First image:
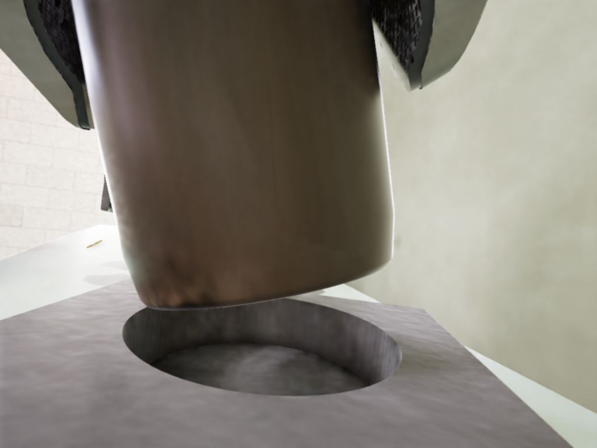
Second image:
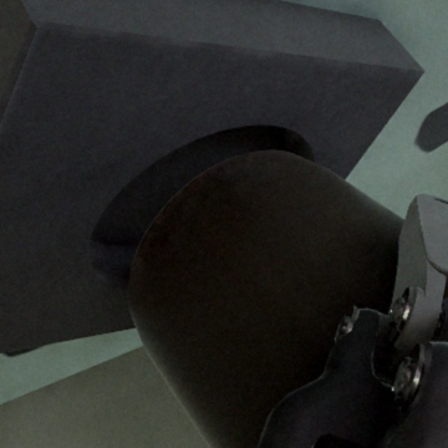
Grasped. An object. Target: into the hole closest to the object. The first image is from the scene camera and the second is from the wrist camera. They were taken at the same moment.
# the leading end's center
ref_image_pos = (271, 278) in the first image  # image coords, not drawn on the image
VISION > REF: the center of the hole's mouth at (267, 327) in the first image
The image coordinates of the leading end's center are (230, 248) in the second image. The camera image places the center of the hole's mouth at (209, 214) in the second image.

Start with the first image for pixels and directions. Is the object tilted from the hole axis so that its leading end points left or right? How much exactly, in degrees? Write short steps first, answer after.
Leading end at (271, 278)
50 mm back along its center line: (241, 93)
If it were straight, that would be at (293, 90)
The difference has a component of 52.2 px left
At about 3.81 px/mm, that's 52.2 / 3.81 = 13.7 mm
Its back end leans asin(13.7 / 50) = 16° that way, so its leading end points right
Answer: right, 16°
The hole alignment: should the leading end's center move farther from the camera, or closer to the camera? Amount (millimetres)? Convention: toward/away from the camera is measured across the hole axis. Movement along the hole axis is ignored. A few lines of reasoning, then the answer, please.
The first image: leading end at (271, 278), hole at (267, 327)
The second image: leading end at (230, 248), hole at (209, 214)
Let g be the gap along the axis, d the offset away from the first image's camera, and s the offset to the right in the first image
s ≈ -0.4 mm
In the first image it looks 12.5 mm out along the axis: 0.95 g + 0.31 d = 12.5
In the second image it looks 0.3 mm across the axis (right is positive): 0.8 d - 0.6 s = 0.3
Solving: g = 13.1 mm, d = 0.1 mm
Answer: closer, 0.1 mm
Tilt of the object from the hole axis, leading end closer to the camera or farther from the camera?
closer
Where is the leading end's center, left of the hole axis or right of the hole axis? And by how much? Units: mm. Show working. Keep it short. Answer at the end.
Leading end at (271, 278), hole at (267, 327)
Gap along the axis ≈ 13.1 mm
Pushed straight in, it lands at (265, 327)
Its miss has a component of 1.7 px left
Scale that way ≈ 3.75 px/mm
Offset = 1.7 / 3.75 = 0.5 mm
Answer: left, 0.5 mm
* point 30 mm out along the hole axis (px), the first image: (280, 215)
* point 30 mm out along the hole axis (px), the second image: (257, 298)
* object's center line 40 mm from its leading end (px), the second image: (321, 339)
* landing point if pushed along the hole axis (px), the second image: (209, 213)
